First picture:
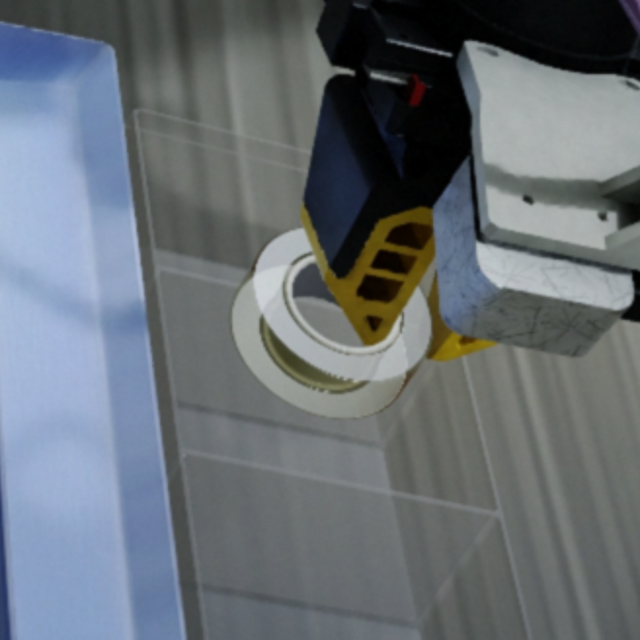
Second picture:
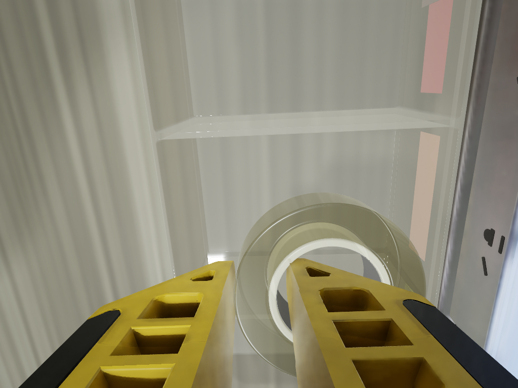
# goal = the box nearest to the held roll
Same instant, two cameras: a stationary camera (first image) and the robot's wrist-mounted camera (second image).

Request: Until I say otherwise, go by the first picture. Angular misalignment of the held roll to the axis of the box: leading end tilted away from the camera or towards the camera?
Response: Away

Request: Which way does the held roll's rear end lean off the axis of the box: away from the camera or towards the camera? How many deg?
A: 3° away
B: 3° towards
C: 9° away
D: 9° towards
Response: D

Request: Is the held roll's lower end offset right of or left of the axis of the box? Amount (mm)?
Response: 9 mm left

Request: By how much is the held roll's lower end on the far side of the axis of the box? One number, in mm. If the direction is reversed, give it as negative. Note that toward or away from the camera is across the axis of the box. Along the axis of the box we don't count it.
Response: 8

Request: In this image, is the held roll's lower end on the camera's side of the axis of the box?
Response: No

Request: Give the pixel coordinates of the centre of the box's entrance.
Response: [327, 389]

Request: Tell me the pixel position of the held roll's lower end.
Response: [319, 340]

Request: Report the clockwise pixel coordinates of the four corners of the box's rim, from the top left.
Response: [157, 269], [457, 337], [498, 511], [182, 448]

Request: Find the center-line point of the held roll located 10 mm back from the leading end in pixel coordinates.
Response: [333, 319]

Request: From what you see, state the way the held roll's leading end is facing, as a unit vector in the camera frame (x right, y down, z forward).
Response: [-0.41, 0.61, 0.67]

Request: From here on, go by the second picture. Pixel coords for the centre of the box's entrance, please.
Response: [303, 232]

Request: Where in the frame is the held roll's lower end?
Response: [318, 271]

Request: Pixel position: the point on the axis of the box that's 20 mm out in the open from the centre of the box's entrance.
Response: [310, 262]

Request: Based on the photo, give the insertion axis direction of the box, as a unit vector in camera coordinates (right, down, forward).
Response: [0.04, -0.32, 0.95]

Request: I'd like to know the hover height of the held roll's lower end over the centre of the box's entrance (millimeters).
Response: 7

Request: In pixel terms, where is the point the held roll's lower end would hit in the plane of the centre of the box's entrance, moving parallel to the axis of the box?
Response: [315, 260]

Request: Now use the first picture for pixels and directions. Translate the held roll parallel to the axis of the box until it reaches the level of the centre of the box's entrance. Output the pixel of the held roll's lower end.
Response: [308, 358]

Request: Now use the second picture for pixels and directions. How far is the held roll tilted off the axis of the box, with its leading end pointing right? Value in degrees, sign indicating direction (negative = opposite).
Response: -5

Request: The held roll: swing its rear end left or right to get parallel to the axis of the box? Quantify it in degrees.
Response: 5° left

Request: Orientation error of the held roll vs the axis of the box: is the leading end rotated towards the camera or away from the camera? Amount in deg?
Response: 7° away
